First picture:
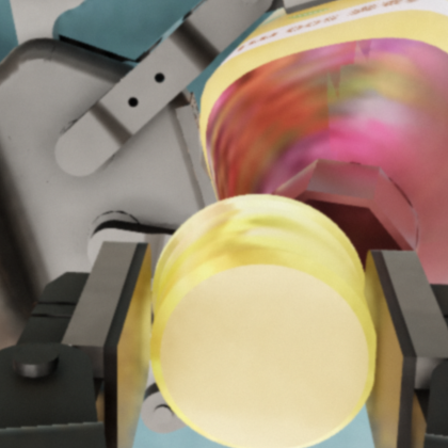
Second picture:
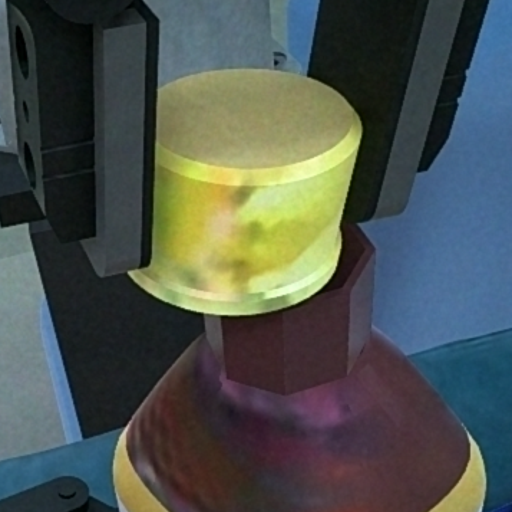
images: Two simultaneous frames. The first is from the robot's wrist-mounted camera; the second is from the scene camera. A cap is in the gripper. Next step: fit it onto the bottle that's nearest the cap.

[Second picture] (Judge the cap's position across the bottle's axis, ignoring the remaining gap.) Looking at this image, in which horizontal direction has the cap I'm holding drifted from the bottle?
To the left.

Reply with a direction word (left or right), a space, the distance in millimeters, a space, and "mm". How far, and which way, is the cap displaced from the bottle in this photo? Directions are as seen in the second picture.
left 9 mm

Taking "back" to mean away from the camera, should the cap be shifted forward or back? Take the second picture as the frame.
back

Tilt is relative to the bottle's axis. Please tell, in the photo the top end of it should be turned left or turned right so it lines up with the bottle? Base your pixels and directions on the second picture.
left

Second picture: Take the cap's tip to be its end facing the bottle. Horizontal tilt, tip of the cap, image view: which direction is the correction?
Right

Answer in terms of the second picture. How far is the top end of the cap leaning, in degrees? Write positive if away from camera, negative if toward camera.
+4°

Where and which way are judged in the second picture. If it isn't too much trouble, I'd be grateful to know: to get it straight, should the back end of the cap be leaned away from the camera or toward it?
Toward
